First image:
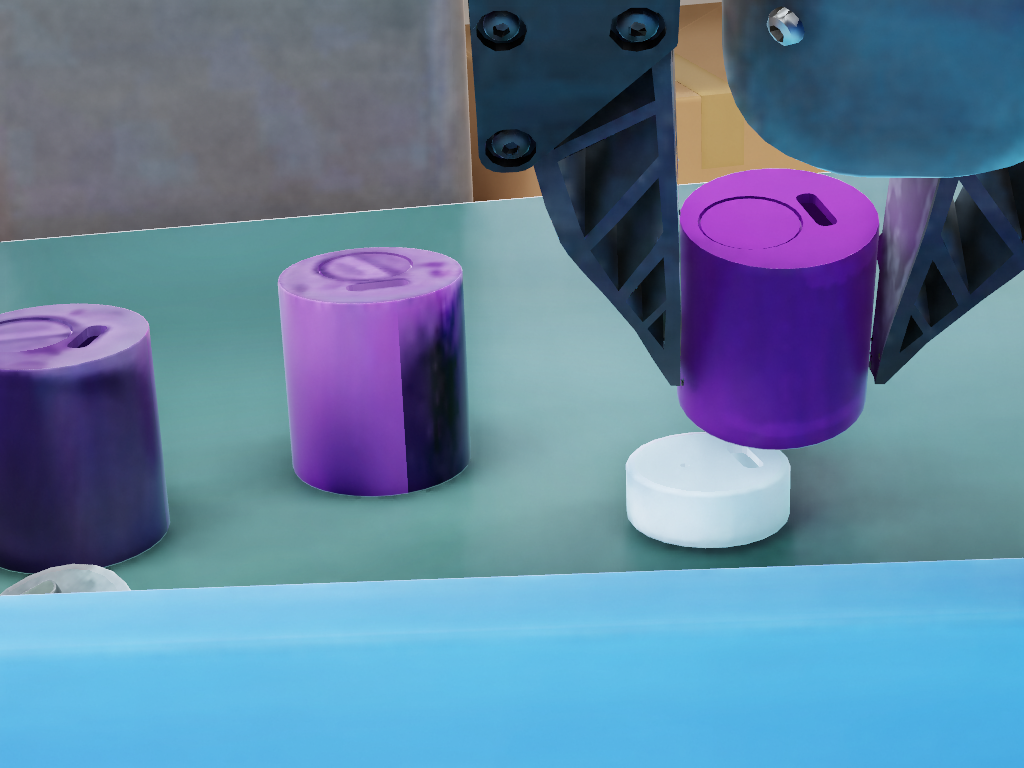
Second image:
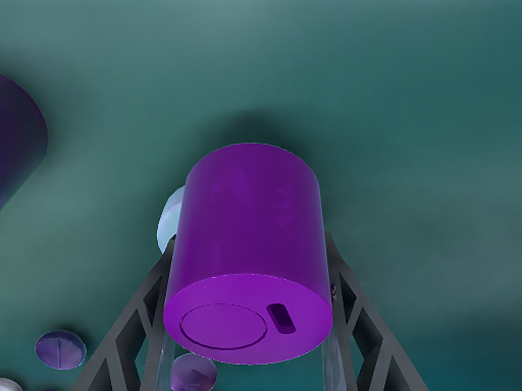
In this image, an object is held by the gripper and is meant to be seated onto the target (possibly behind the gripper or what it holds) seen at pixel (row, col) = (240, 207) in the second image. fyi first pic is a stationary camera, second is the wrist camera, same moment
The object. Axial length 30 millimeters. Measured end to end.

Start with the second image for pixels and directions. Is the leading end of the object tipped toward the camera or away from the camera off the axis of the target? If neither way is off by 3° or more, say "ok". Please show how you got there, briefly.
If it were straight, the object would be seen about 30° from end-on
It's seen about 44° from end-on
Its back end leans 44 - 30 = 14° away from the camera, so its leading end points toward the camera
So: toward
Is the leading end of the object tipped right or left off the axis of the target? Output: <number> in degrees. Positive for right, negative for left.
-2
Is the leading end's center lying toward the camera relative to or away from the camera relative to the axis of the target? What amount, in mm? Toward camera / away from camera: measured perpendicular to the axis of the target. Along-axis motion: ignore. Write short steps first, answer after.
The second image: leading end at (252, 194), target at (207, 240)
The first image: leading end at (770, 394), target at (707, 461)
Let g be the gap along the axis, d the offset away from the second image's camera, and s the offset to the right in the second image
s ≈ 8.3 mm
In the second image it looks -10.7 mm out along the axis: 0.59 g + 0.81 d - 0.05 s = -10.7
In the first image it looks 9.9 mm out along the axis: 0.92 g - 0.39 d - 0.02 s = 9.9
Solving: g = 4.2 mm, d = -15.8 mm
So: 15.8 mm toward
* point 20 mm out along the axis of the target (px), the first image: (707, 327)
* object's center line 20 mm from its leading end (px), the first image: (776, 278)
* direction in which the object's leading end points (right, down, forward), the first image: [0.04, 0.82, 0.58]
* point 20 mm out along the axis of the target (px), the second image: (196, 301)
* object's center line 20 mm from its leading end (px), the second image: (249, 274)
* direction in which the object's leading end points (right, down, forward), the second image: [0.01, -0.70, 0.71]
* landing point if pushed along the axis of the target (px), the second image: (252, 184)
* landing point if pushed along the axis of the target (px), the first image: (770, 420)
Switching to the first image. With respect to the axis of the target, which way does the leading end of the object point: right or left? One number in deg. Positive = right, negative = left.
-1
